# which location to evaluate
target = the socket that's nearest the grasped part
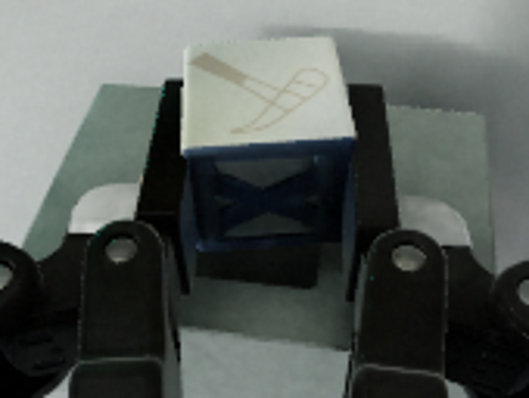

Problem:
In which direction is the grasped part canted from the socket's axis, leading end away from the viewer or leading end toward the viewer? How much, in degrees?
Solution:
0 deg
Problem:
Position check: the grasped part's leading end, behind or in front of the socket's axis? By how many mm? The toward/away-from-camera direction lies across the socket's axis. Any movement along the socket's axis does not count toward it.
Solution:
Behind, 5.1 mm
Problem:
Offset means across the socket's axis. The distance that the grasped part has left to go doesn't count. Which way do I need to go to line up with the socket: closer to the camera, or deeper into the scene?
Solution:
Closer to the camera.
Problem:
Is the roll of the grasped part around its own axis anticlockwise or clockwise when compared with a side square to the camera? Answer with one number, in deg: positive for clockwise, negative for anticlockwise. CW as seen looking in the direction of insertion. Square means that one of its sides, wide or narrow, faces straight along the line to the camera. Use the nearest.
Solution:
-3
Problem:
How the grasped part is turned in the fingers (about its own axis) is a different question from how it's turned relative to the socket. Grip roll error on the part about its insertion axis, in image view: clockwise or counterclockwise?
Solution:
counterclockwise
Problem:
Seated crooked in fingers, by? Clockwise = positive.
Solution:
-6°
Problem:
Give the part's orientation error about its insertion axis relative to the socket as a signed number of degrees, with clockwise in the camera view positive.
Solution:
-13°
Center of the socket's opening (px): (249, 218)
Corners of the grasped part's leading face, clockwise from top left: (197, 146), (328, 138), (347, 245), (197, 255)
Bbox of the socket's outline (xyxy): [156, 156, 332, 291]
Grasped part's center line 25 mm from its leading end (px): (265, 103)
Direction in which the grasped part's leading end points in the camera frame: [0.05, 0.69, 0.72]
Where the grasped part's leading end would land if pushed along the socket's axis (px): (267, 198)
